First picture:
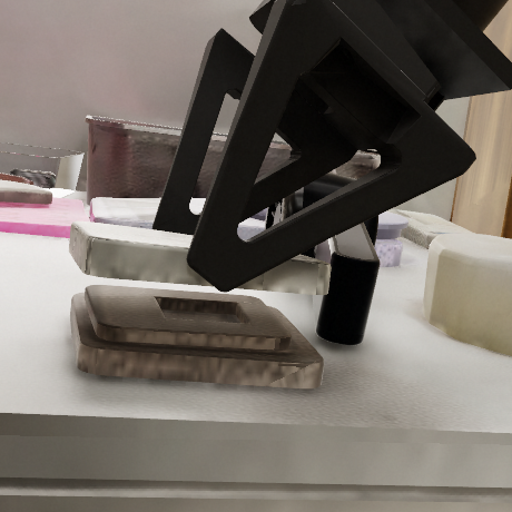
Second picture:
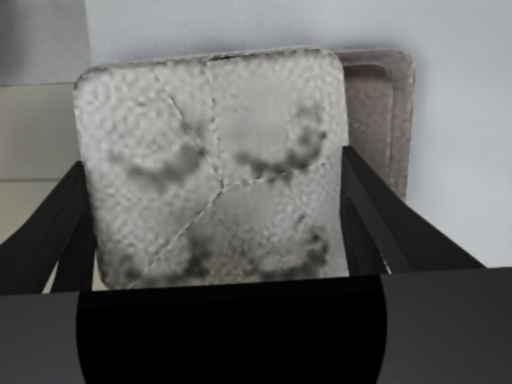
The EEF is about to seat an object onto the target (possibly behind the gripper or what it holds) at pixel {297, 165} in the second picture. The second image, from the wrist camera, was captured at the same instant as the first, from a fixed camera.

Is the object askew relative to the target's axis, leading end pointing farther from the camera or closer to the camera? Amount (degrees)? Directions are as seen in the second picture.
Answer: 0°
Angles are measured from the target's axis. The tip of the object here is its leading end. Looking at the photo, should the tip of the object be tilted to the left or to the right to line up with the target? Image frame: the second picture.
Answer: To the right.
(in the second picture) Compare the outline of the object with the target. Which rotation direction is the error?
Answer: Counterclockwise
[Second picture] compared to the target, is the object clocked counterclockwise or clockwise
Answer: counterclockwise
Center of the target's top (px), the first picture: (184, 307)
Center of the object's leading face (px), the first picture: (198, 271)
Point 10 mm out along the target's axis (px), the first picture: (188, 280)
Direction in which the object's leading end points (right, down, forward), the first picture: [-0.11, 0.99, 0.10]
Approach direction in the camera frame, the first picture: [-0.14, 0.98, 0.17]
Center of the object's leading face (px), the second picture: (219, 180)
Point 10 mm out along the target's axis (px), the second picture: (299, 174)
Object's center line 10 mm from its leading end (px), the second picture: (219, 190)
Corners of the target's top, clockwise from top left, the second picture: (200, 68), (398, 65), (385, 252), (209, 254)
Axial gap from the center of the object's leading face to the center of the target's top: 18.3 mm
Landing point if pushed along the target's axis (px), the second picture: (223, 164)
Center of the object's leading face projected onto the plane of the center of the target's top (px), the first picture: (191, 325)
